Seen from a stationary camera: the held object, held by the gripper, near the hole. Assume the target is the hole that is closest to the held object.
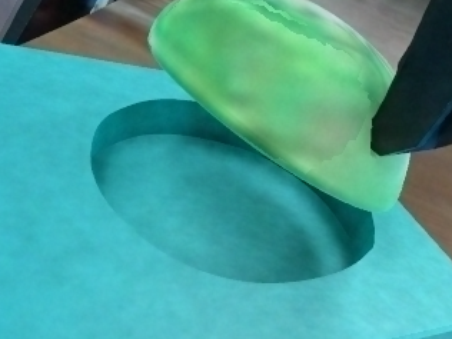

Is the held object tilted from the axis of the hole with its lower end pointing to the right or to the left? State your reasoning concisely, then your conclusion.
Lower end at (267, 128)
20 mm back along its center line: (323, 54)
If it were straight, that would be at (304, 47)
The difference has a component of 19.9 px to the right
At about 4.8 px/mm, that's 19.9 / 4.8 = 4.1 mm
Its tail end leans asin(4.1 / 20) = 12° that way, so its lower end points to the left
Final answer: left
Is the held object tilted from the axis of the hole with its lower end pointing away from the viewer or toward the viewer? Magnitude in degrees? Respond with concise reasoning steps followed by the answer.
If it were straight, the held object would be seen about 65° from end-on
It's seen about 82° from end-on
Its tail end leans 82 - 65 = 17° away from the viewer, so its lower end points toward the viewer
Final answer: 17° toward
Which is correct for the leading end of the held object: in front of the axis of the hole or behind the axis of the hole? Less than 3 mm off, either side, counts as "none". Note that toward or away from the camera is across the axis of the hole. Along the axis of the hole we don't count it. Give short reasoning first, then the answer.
Lower end at (267, 128), hole at (243, 178)
Gap along the axis ≈ 14.3 mm
Pushed straight in, it lands at (242, 180)
Its miss has a component of 2.1 px toward the viewer
Scale that way ≈ 2.27 px/mm
Offset = 2.1 / 2.27 = 0.9 mm
Final answer: none
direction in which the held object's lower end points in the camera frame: [-0.61, 0.79, 0.03]
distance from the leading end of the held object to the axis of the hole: 0.9 mm
